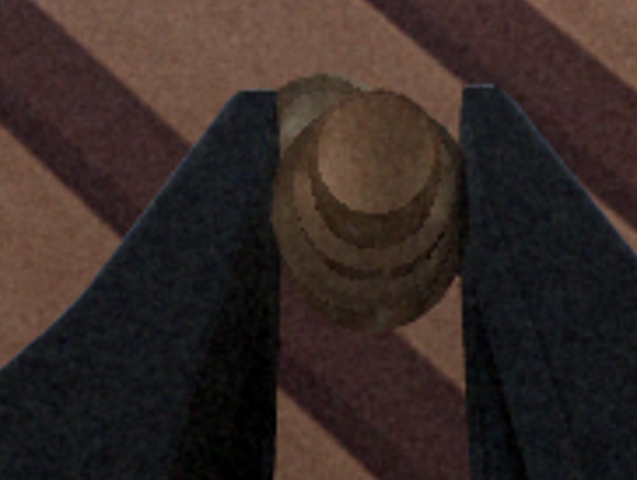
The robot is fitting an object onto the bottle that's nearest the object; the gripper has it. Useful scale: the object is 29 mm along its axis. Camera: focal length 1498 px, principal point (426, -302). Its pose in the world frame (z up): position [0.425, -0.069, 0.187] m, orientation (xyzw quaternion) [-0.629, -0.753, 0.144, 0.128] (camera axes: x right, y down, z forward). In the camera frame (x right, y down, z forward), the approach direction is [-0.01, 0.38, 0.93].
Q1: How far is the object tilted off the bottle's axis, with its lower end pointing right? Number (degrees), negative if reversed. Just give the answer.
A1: -1.4

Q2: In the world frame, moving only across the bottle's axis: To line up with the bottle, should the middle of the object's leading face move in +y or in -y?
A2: -y

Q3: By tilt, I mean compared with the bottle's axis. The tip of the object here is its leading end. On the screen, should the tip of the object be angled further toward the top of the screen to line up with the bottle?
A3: Yes

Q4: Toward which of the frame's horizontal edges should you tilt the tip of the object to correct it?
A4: Toward the top edge

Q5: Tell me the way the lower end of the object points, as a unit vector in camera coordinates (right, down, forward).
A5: [-0.03, 0.47, 0.88]

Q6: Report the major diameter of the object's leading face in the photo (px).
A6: 193

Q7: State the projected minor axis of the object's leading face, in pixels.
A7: 183

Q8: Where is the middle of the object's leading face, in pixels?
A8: (372, 232)

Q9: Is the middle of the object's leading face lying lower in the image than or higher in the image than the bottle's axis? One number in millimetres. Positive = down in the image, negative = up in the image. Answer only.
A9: 7.9

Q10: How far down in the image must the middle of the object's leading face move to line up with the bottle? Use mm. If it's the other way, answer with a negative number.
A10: -7.9

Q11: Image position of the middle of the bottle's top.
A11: (318, 138)

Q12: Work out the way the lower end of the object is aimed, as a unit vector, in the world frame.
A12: [0.11, 0.00, -0.99]

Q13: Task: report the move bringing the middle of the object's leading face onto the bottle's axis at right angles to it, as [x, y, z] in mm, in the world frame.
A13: [-6.9, -6.1, 0.0]

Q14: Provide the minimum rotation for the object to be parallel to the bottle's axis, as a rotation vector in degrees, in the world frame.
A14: [0, 6, 0]

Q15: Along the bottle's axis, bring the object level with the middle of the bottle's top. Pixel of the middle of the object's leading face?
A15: (375, 238)

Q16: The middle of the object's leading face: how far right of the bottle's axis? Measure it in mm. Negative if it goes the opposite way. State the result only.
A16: 4.8

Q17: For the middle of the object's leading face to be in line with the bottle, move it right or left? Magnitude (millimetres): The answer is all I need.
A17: 4.8 mm left

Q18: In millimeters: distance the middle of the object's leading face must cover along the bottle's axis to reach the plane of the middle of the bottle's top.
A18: Can't tell exactly when looking along the axis: about 3 to 18 mm. A look from the side would settle it.

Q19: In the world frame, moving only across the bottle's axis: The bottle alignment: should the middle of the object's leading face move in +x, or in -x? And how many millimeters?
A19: 6.9 mm -x

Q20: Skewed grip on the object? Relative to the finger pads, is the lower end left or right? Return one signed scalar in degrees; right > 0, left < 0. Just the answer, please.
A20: -0.1
